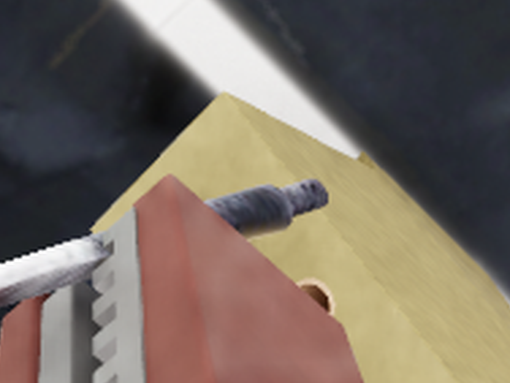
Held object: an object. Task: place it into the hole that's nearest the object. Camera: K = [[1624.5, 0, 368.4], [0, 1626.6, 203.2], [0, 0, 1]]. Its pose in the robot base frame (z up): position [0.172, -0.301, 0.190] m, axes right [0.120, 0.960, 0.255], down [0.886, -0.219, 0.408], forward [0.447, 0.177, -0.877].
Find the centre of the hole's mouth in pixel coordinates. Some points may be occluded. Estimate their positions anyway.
[306, 312]

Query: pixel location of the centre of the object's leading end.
[317, 192]

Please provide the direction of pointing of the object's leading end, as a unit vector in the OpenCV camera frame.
[0.37, -0.14, 0.92]

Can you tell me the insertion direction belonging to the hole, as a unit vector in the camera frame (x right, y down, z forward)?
[0.44, 0.21, 0.87]

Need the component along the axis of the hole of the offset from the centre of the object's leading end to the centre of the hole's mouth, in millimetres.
5.4 mm

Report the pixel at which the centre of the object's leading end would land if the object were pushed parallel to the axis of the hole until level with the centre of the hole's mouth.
[343, 204]

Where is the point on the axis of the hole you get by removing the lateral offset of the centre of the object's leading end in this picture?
[278, 303]

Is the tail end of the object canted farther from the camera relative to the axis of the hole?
no

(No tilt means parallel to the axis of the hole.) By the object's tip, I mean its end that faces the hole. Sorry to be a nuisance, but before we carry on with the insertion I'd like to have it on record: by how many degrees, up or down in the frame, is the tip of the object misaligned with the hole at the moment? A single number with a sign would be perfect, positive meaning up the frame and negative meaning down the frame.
+18°

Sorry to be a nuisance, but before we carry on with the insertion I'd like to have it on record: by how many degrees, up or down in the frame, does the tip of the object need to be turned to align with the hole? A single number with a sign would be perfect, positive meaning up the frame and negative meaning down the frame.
-18°

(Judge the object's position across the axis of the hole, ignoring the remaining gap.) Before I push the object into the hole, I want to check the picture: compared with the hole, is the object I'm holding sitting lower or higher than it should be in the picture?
higher

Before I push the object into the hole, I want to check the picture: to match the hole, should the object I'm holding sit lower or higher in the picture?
lower

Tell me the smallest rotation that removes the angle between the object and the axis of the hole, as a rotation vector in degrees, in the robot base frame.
[6, -17, -10]

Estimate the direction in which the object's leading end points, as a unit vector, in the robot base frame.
[0.33, 0.55, -0.77]
